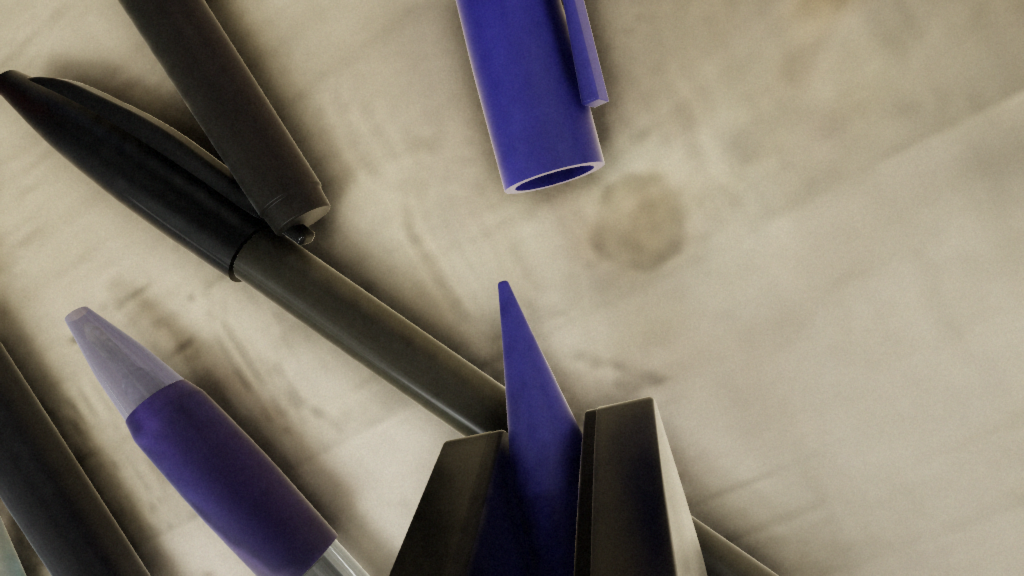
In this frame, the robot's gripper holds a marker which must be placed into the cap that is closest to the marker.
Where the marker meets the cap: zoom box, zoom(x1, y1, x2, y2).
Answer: zoom(150, 16, 710, 576)
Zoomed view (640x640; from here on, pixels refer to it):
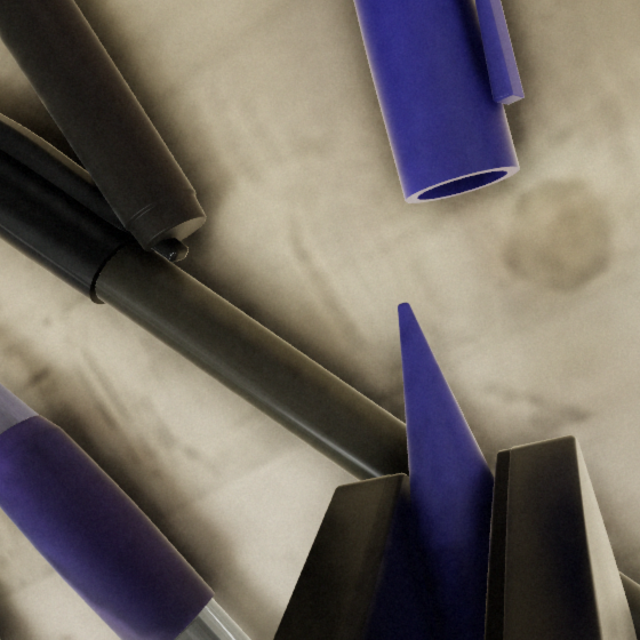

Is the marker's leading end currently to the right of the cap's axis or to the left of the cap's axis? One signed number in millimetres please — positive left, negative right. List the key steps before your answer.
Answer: Leading end at (402, 302), cap at (462, 185)
Gap along the axis ≈ 9.8 mm
Pushed straight in, it lands at (374, 196)
Its miss has a component of 87.3 px left
Scale that way ≈ 10.63 px/mm
Offset = 87.3 / 10.63 = 8.2 mm
Answer: 8.2

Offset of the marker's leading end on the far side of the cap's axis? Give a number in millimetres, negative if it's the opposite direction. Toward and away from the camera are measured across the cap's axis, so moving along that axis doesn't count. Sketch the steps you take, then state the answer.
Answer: Leading end at (402, 302), cap at (462, 185)
Gap along the axis ≈ 9.8 mm
Pushed straight in, it lands at (374, 196)
Its miss has a component of 13.3 px to the near side
Scale that way ≈ 1.64 px/mm
Offset = 13.3 / 1.64 = 8.1 mm
Answer: -8.1

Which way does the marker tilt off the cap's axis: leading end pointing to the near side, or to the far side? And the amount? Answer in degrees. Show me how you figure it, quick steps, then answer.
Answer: Leading end at (402, 302)
20 mm back along its center line: (462, 526)
If it were straight, that would be at (460, 519)
The difference has a component of 8.7 px to the near side
At about 4.14 px/mm, that's 8.7 / 4.14 = 2.1 mm
Its rear end leans asin(2.1 / 20) = 6° that way, so its leading end points to the far side
Answer: far side, 6 deg

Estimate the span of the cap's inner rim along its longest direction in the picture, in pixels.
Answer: 94 px

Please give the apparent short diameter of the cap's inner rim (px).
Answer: 14 px

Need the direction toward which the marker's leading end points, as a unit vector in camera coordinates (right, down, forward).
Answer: [-0.26, -0.96, 0.08]

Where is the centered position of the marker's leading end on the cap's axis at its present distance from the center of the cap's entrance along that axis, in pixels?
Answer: (487, 279)

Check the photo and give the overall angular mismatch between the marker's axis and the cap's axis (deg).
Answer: 6 deg
